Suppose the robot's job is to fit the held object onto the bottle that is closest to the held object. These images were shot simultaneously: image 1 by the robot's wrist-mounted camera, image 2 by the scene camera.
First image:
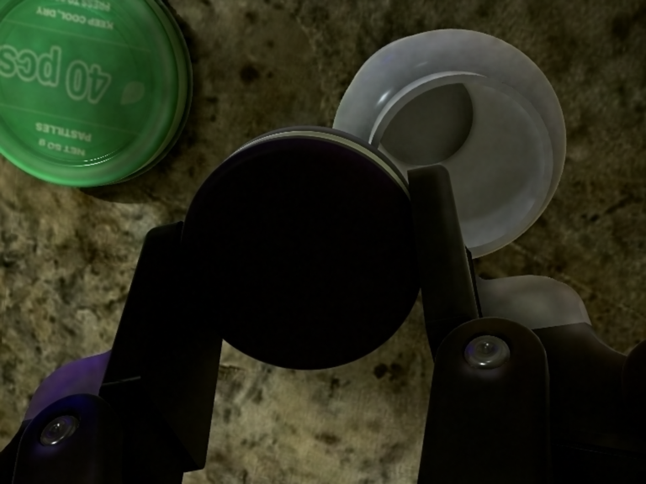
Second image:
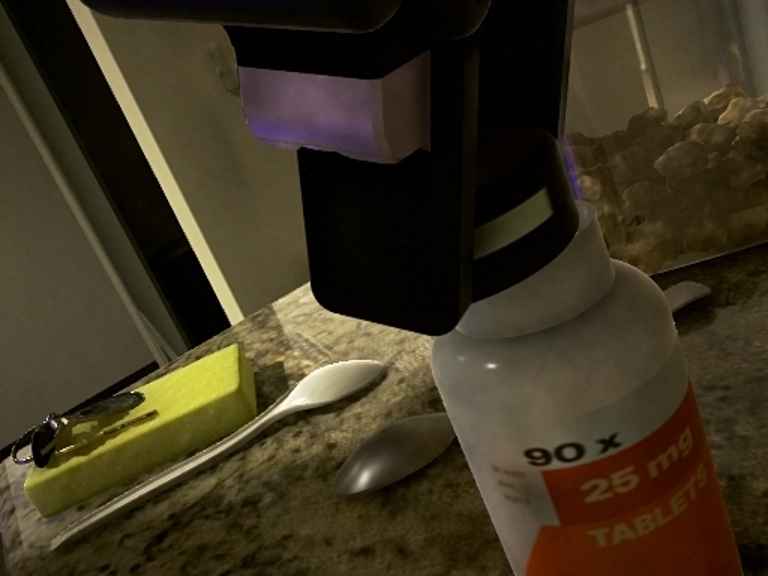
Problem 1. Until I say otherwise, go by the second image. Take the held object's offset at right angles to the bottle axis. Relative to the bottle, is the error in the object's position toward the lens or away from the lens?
Toward the lens

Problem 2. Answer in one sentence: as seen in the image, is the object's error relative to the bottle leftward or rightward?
Its error is leftward.

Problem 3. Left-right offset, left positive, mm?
10 mm

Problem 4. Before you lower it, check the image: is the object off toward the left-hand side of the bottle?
Yes

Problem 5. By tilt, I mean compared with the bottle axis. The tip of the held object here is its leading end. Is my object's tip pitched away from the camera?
Yes.

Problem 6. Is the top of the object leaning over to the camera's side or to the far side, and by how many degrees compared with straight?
To the camera's side, 3 degrees.
